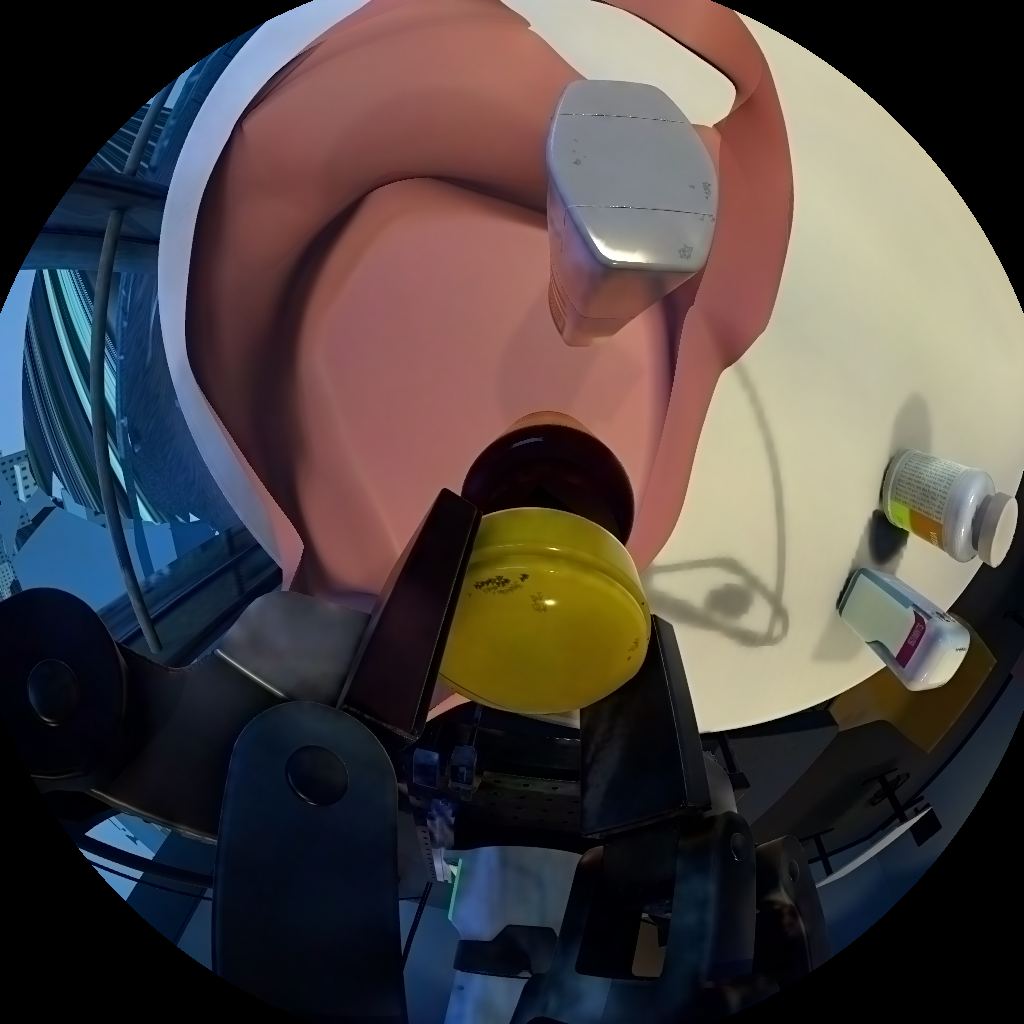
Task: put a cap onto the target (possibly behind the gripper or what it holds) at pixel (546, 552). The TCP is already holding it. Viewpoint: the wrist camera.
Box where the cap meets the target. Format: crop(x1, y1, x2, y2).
crop(360, 400, 670, 710)
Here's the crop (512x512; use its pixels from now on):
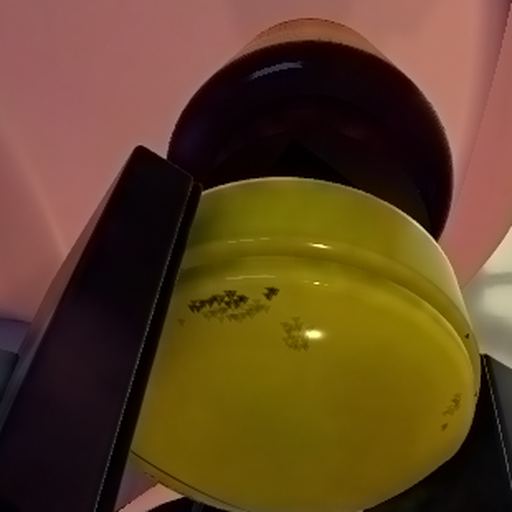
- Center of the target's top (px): (308, 251)
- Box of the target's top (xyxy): [184, 129, 431, 355]
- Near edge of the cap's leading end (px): (292, 177)
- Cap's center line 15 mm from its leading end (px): (278, 431)
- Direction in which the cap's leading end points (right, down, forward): [0.10, -0.51, 0.86]
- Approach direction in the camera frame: [0.09, -0.31, 0.95]
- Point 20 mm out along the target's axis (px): (306, 334)
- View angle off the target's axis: 24°
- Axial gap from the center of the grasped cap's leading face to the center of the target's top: 10.3 mm
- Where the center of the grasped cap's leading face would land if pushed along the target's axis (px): (290, 287)
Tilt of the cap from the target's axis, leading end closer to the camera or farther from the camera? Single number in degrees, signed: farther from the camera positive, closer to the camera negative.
-13
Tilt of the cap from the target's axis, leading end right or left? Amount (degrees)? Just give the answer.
0°
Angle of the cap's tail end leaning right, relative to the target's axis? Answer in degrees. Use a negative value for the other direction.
0
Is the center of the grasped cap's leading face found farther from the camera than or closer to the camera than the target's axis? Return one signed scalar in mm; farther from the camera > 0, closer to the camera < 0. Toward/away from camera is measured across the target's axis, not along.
5.2
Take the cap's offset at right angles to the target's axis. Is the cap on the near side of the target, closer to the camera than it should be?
No
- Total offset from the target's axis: 5.6 mm
